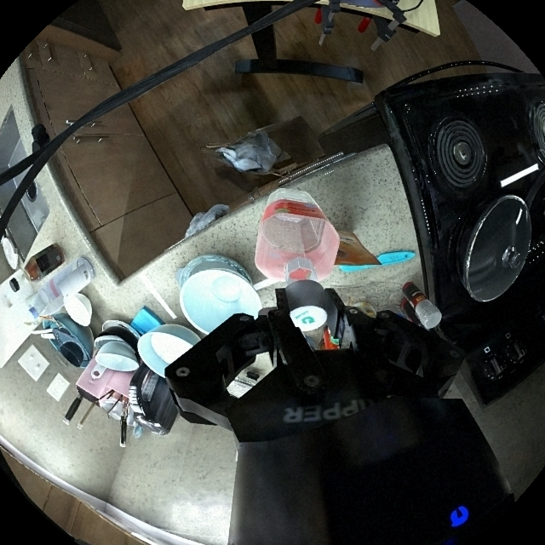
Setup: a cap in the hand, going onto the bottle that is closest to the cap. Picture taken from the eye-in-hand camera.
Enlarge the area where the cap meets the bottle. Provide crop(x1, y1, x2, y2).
crop(260, 240, 360, 340)
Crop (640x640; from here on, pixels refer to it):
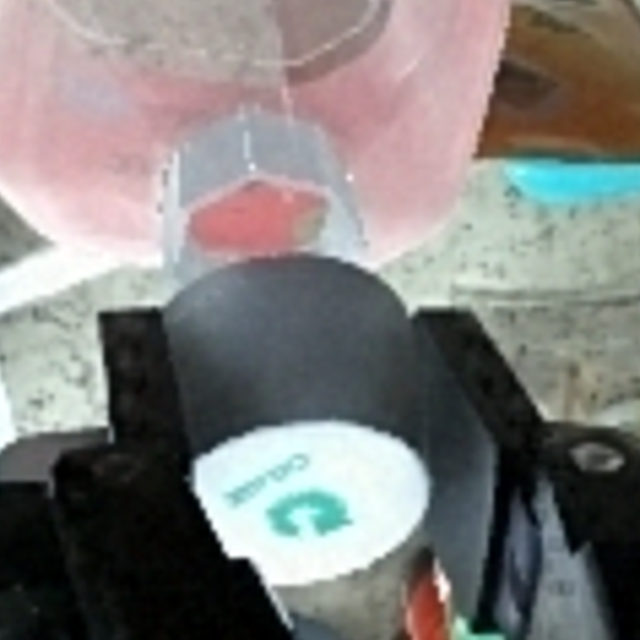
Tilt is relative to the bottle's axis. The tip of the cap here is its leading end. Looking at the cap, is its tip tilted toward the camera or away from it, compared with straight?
toward
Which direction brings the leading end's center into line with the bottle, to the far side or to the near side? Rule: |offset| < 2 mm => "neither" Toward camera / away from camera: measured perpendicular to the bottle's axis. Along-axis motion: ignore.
neither
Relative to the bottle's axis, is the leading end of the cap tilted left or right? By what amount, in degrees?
0°
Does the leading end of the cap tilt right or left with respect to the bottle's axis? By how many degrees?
0°
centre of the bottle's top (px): [264, 263]
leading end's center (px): [277, 353]
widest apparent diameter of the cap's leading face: 274 px
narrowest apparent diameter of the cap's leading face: 187 px
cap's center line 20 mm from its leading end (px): [296, 485]
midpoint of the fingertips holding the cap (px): [281, 379]
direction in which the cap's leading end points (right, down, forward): [-0.01, -0.65, 0.76]
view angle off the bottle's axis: 30°
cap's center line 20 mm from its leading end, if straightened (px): [291, 456]
